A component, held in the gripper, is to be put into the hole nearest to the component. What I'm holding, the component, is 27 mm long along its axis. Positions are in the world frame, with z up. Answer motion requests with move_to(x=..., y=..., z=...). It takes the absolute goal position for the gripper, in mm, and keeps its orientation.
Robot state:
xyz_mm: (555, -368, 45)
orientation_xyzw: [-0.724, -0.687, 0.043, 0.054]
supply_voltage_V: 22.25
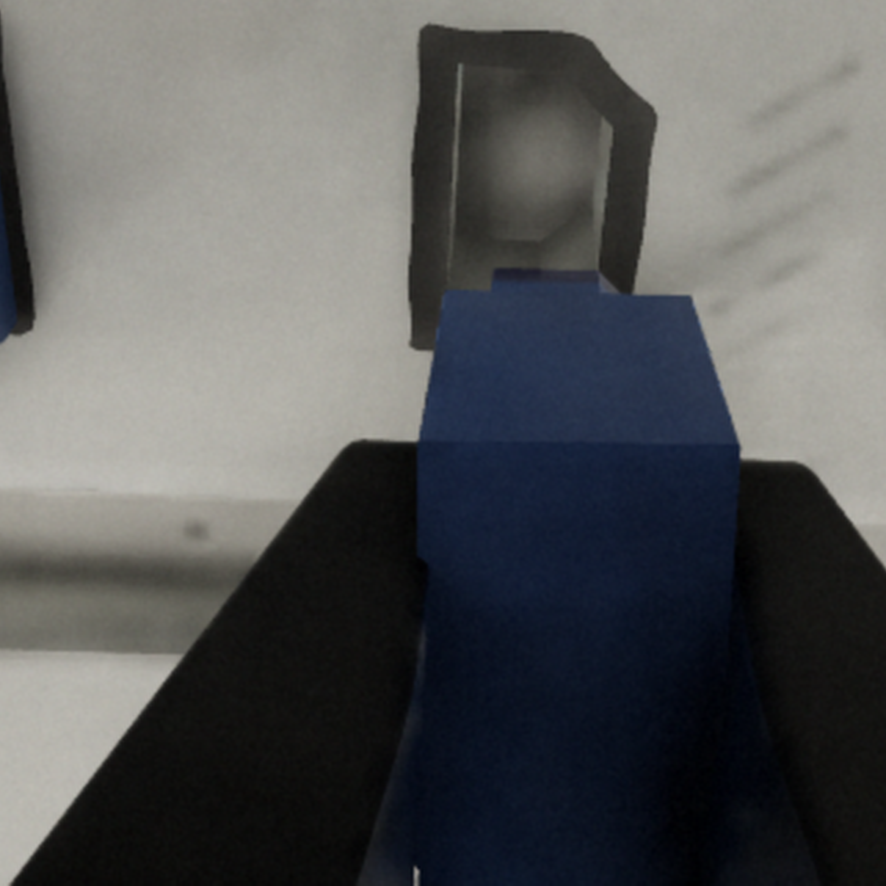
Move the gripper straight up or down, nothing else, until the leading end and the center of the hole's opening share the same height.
move_to(x=555, y=-368, z=31)
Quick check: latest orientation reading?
[-0.724, -0.687, 0.043, 0.054]
